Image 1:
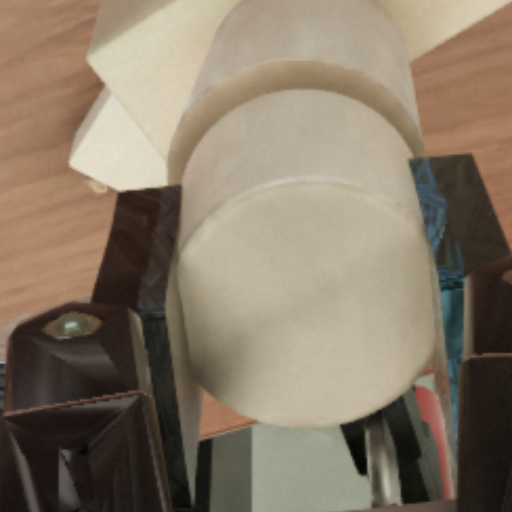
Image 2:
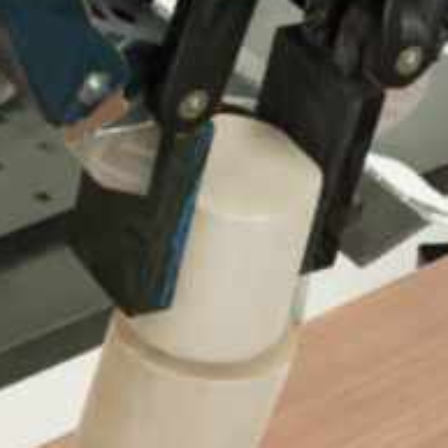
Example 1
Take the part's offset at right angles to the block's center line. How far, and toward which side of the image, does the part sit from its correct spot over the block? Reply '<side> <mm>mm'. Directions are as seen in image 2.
left 1.3mm

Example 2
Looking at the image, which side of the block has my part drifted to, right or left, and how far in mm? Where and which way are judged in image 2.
Left, 1.3 mm

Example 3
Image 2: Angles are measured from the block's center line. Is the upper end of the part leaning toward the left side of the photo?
No

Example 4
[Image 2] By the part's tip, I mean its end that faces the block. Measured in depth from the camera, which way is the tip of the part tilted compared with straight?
Away from the camera

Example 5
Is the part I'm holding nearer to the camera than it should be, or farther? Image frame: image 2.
It's farther than it should be.
